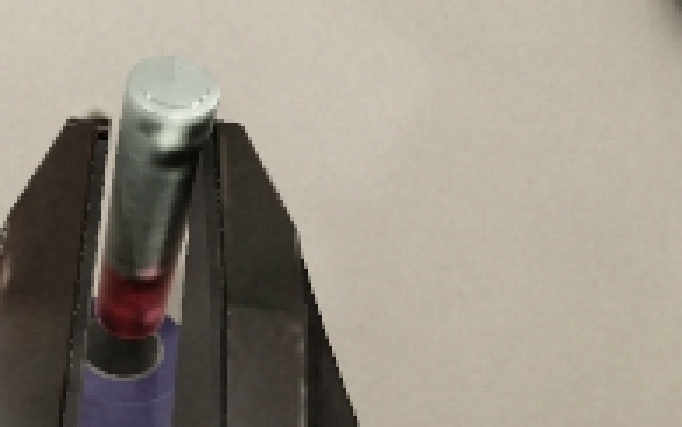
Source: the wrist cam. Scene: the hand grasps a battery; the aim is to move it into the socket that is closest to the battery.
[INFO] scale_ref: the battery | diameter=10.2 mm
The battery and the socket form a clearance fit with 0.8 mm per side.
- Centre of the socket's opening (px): (119, 346)
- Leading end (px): (128, 316)
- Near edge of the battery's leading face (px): (123, 344)
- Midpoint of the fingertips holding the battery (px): (164, 125)
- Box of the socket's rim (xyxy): [80, 317, 159, 376]
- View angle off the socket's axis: 43°
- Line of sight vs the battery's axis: 35°
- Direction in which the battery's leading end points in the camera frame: [-0.11, 0.60, 0.79]
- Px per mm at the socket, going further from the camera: 4.9
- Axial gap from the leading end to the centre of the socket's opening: 5 mm
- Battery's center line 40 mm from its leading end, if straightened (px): (178, 76)
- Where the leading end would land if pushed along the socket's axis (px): (124, 338)

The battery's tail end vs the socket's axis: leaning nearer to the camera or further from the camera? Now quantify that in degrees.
Nearer, 11°

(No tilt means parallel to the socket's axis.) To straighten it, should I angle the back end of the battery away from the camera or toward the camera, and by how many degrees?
Away from the camera, 11 degrees

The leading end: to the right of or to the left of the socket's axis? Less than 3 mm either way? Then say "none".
none

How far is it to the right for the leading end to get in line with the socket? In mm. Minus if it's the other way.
0
